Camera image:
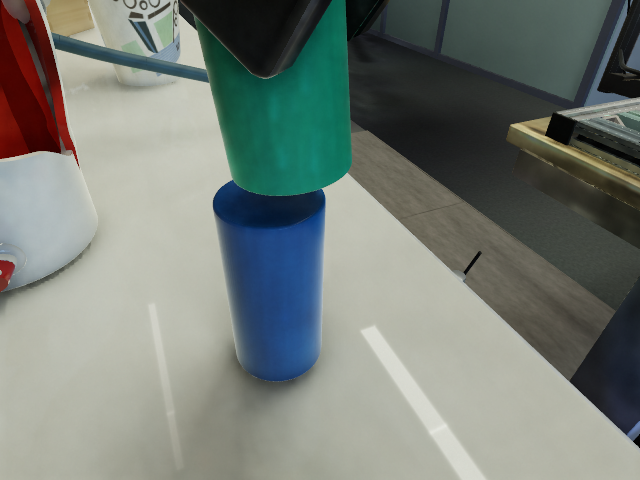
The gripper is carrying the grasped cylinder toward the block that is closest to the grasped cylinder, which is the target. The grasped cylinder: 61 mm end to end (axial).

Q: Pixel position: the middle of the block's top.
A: (269, 196)
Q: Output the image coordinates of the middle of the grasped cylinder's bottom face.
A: (291, 166)
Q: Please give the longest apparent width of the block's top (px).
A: 114 px
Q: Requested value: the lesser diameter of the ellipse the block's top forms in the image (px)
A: 58 px
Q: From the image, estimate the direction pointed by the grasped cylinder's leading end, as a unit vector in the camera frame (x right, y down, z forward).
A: [0.08, 0.80, 0.59]
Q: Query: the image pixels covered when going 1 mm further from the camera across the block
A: 2.0
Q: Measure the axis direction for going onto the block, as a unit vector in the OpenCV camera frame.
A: [-0.02, 0.80, 0.60]
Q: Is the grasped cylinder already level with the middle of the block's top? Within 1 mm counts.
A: no
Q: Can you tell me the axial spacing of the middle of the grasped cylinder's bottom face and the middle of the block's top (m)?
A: 0.0098 m
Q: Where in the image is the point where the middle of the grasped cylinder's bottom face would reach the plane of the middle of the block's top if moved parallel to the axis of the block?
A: (292, 200)
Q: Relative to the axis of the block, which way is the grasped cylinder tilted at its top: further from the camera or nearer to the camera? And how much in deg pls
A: further, 1°
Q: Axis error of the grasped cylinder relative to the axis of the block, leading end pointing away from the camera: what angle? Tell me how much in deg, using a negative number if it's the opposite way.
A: -1
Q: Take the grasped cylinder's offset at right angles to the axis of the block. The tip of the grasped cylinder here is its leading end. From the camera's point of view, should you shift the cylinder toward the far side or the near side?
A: The far side
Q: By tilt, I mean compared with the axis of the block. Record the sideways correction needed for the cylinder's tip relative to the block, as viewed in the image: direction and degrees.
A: Left, 6°
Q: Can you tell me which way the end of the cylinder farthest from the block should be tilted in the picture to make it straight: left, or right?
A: Right
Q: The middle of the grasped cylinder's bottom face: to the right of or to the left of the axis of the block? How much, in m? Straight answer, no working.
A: right, 0.0060 m
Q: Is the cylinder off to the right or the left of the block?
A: It's off to the right.
